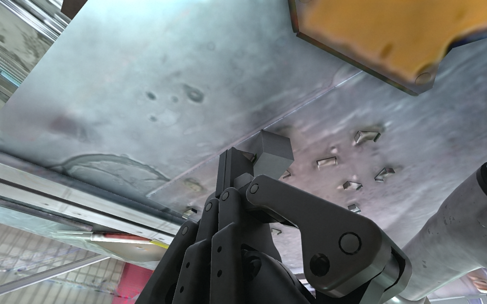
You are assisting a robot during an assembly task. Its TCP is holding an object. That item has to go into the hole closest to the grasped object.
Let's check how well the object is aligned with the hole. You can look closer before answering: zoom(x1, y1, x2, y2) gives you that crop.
zoom(210, 110, 310, 210)
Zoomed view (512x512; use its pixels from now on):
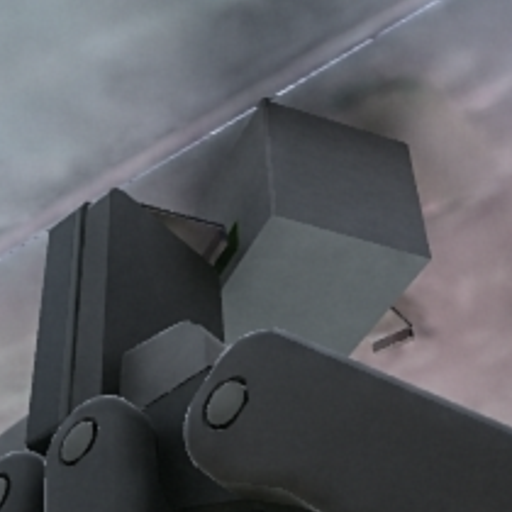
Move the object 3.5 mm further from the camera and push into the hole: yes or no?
No. Swing the object's back end 5.1° further from the camera, pivoting on its leading end. Turn it 2.8° clockwise, as seen from its back end. Then make that move, and push it straight in.
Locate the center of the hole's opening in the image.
[223, 255]
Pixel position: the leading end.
[214, 251]
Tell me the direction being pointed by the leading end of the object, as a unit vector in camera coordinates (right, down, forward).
[0.90, 0.24, 0.35]
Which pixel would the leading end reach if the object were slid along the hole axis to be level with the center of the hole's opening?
[231, 256]
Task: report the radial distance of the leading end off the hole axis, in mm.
3.5
